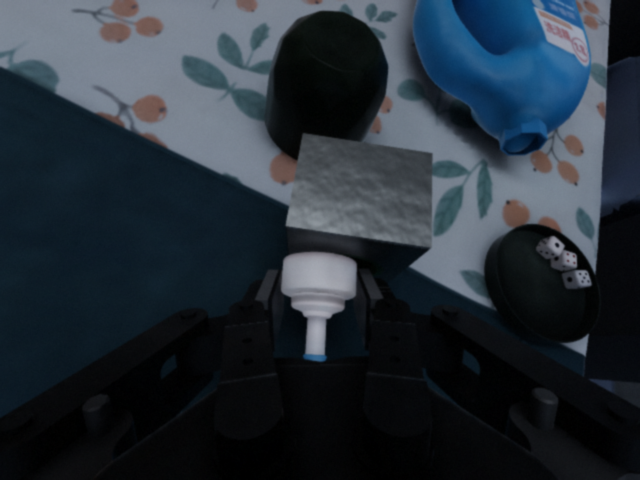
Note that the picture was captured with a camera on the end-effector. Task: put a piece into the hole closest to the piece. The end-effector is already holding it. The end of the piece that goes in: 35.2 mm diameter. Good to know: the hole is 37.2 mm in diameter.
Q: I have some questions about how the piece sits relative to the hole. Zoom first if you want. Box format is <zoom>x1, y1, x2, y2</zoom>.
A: <zoom>210, 140, 400, 330</zoom>
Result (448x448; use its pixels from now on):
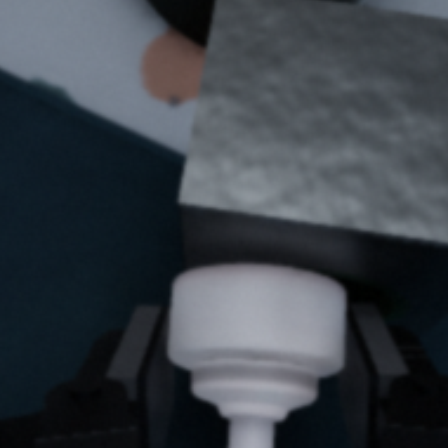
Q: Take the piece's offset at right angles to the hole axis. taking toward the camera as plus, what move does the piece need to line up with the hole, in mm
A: -9 mm
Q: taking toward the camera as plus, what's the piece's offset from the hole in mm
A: +9 mm
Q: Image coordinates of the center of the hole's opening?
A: [308, 299]
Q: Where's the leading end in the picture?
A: [259, 289]
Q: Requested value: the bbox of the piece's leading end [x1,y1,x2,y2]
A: [173, 262, 346, 311]
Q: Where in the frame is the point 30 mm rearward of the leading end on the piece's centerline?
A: [251, 441]
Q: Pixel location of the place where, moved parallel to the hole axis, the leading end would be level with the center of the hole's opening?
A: [260, 280]
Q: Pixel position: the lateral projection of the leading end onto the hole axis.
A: [307, 308]
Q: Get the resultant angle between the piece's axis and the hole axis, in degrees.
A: 5 deg
